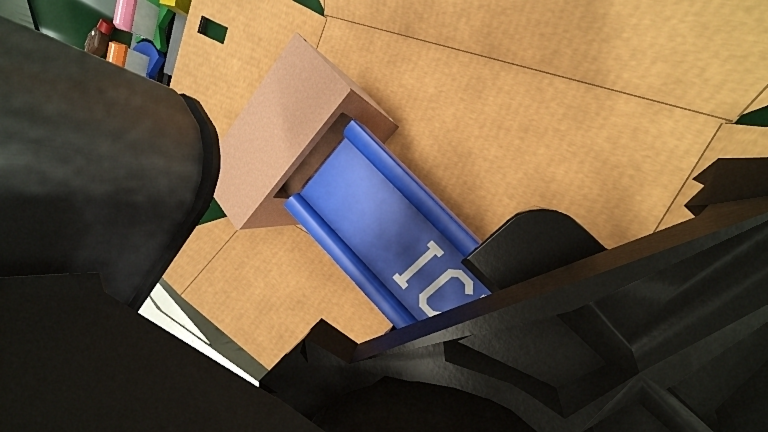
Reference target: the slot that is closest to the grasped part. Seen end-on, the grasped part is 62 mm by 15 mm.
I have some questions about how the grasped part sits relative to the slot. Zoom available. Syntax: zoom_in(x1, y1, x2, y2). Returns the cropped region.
zoom_in(190, 70, 510, 390)
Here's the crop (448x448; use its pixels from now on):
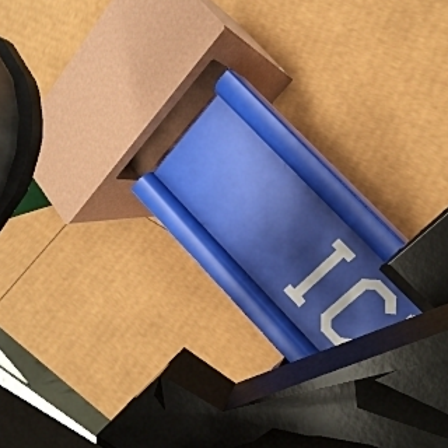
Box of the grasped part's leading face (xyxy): [129, 67, 242, 190]
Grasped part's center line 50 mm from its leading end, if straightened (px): (265, 228)
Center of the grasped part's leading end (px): (185, 133)
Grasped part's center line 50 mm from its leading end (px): (273, 224)
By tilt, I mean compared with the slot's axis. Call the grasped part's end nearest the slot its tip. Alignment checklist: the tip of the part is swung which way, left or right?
left
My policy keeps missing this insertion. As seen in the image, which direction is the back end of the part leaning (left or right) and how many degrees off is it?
Right, 4 degrees
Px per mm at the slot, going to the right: 2.5
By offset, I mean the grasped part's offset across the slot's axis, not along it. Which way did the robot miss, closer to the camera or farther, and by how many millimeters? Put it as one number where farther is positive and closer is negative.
-2.4 mm
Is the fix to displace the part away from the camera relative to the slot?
Yes
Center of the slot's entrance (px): (173, 125)
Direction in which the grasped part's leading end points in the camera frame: [-0.69, -0.71, 0.12]
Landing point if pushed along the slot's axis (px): (174, 120)
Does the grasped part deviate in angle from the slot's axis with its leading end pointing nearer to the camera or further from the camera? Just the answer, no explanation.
Nearer
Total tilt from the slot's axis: 7 deg
